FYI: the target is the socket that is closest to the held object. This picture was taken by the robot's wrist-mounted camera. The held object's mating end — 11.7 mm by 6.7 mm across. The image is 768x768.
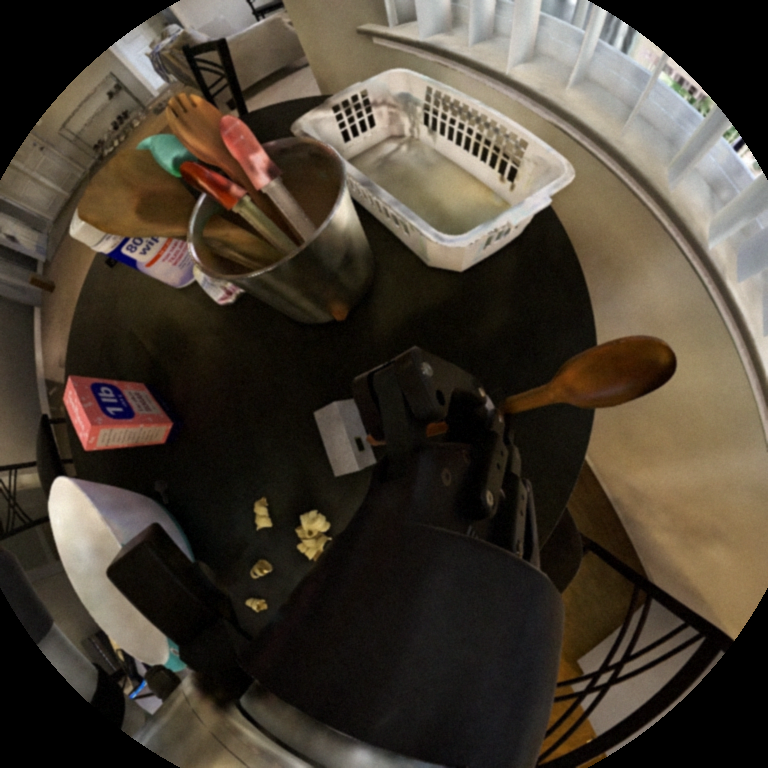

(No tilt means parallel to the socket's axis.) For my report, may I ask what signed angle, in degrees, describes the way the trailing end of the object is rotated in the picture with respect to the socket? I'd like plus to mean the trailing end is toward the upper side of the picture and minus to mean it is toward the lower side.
-4°
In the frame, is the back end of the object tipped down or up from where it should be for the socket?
down
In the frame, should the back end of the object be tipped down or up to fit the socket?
up
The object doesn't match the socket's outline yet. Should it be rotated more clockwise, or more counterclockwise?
It should be rotated more clockwise.
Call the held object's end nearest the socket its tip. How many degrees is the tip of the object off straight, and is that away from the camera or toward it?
11°, away from the camera
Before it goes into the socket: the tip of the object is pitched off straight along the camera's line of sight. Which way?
Away from the lens
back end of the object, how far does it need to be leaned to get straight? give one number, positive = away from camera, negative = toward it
+11°
